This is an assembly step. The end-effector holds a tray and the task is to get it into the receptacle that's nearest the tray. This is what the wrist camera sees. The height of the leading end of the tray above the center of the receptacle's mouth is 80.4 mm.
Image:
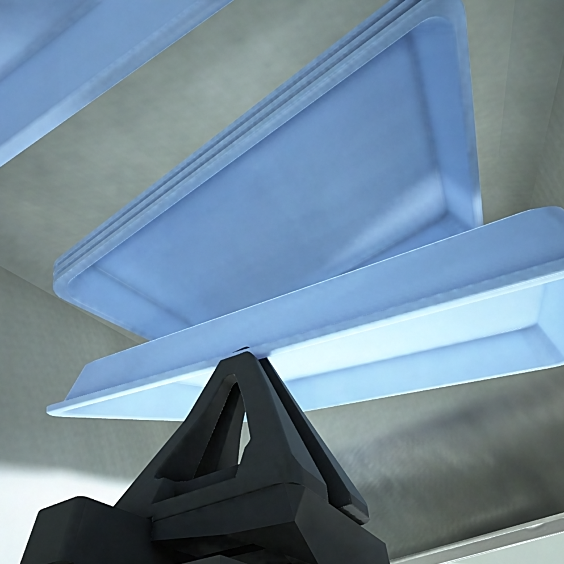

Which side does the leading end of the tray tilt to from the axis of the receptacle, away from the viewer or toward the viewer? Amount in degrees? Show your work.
If it were straight, the tray would be seen about 61° from end-on
It's seen about 74° from end-on
Its back end leans 74 - 61 = 13° away from the viewer, so its leading end points toward the viewer
Answer: 13 degrees toward
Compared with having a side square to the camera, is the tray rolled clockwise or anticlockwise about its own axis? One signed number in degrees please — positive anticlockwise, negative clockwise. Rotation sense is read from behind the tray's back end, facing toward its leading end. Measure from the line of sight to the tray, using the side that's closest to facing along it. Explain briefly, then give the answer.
Across its leading end, its midline runs from (177, 379) to (545, 281)
Square to the camera, that would run from (134, 368) to (519, 313)
So it's rolled about 23° anticlockwise
Answer: 23
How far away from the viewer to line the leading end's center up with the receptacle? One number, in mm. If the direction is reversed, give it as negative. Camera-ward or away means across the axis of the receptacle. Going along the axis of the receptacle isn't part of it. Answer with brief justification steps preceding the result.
Leading end at (318, 341), receptacle at (289, 261)
Gap along the axis ≈ 80.4 mm
Pushed straight in, it lands at (288, 254)
Its miss has a component of 7.4 px toward the viewer
Scale that way ≈ 0.9 px/mm
Offset = 7.4 / 0.9 = 8.2 mm
Answer: 8.2
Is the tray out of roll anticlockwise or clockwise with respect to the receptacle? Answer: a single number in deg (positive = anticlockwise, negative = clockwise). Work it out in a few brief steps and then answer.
Across its leading end, its midline runs from (177, 379) to (545, 281)
Matched to the receptacle, that would run from (170, 378) to (543, 286)
So it's rolled about 4° anticlockwise
Answer: 4
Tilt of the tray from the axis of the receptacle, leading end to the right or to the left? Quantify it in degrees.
10 degrees right
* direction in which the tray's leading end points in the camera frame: [-0.11, -0.96, 0.24]
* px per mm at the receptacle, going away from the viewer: 0.9
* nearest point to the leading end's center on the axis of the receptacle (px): (318, 348)
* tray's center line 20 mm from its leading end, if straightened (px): (327, 367)
